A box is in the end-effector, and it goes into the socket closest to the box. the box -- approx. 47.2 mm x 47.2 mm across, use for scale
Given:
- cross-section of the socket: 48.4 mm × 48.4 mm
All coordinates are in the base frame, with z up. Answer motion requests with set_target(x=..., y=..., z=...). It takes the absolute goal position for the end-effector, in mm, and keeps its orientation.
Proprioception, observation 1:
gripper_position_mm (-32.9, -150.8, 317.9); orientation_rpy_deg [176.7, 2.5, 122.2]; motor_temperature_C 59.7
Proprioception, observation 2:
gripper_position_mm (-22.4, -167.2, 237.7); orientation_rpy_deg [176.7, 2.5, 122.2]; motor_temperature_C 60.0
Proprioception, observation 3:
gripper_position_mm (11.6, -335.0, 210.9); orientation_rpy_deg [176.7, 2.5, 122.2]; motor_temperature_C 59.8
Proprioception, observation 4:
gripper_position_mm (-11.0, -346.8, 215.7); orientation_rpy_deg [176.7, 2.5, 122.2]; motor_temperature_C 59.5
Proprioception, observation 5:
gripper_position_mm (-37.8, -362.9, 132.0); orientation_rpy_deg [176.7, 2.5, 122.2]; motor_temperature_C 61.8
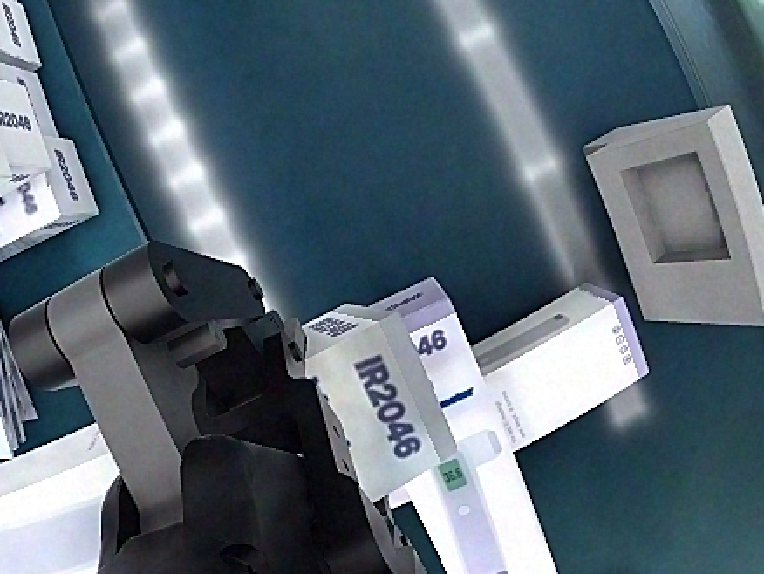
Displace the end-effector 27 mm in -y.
set_target(x=-37.8, y=-389.9, z=132.0)
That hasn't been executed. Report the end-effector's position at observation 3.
(11.6, -335.0, 210.9)
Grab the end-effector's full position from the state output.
(-37.8, -362.9, 132.0)
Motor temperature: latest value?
61.8 C
